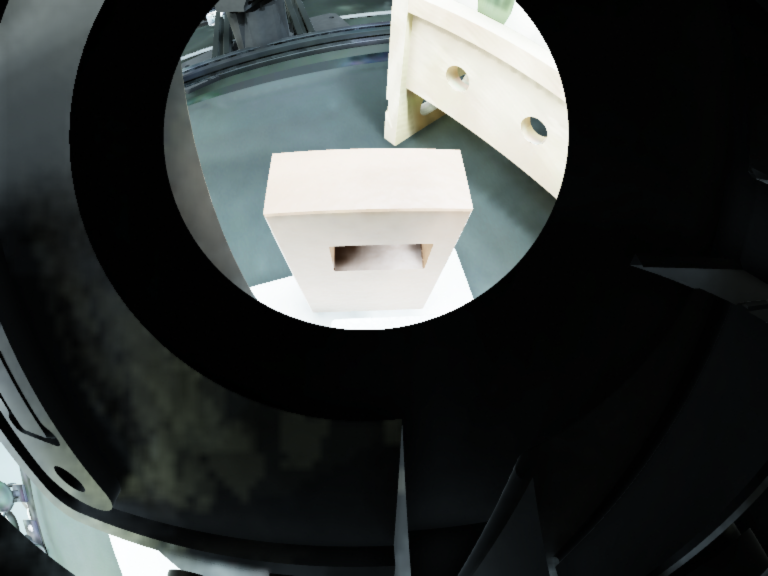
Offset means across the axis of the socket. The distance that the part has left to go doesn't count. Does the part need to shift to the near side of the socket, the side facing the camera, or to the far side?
far
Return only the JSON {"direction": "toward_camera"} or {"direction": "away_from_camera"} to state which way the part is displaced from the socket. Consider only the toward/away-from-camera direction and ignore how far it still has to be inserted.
{"direction": "toward_camera"}
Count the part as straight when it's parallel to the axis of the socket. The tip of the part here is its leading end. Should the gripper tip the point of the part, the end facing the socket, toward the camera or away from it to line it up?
Toward the camera
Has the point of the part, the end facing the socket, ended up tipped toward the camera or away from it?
Away from it
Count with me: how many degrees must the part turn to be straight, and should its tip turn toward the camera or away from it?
8 degrees, toward the camera.
